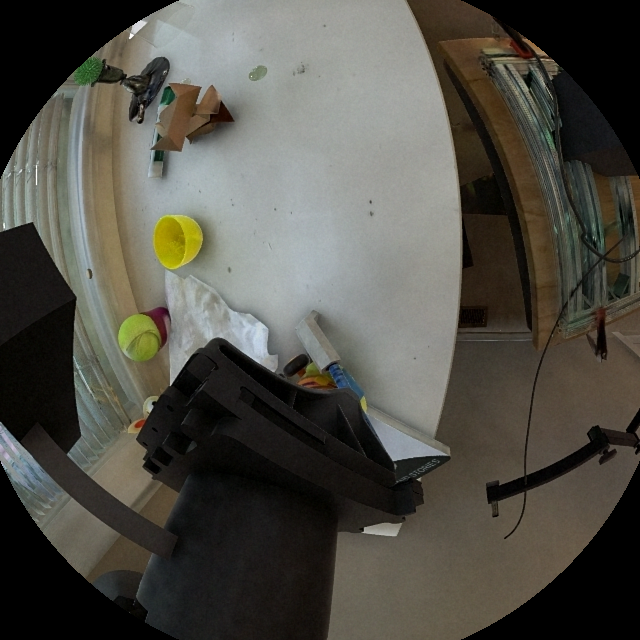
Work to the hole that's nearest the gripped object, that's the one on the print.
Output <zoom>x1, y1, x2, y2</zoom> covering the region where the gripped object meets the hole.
<zoom>270, 330, 370, 430</zoom>
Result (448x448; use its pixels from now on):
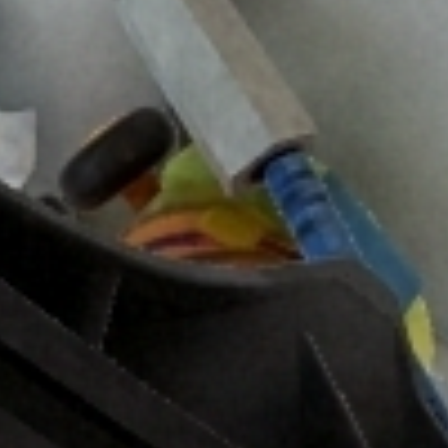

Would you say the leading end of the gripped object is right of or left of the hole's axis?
Right

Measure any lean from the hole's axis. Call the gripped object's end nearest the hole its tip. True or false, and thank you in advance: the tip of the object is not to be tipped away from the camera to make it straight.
True

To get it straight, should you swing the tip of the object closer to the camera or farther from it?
closer

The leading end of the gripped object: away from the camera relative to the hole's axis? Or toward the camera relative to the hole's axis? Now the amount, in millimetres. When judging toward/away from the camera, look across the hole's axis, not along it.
Hard to tell from this view: somewhere between 3.0 mm toward and 8.0 mm away. I'd look again from closer, or from another side.

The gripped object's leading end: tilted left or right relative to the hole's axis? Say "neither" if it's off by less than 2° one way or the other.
Right

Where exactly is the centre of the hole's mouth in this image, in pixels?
(273,165)

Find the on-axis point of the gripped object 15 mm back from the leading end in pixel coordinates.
(320,234)

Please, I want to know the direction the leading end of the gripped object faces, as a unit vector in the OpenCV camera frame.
[-0.37, -0.65, 0.66]

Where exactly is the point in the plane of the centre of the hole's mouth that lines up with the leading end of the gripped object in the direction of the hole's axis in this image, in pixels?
(280,160)

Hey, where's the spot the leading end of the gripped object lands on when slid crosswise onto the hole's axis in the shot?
(278,172)
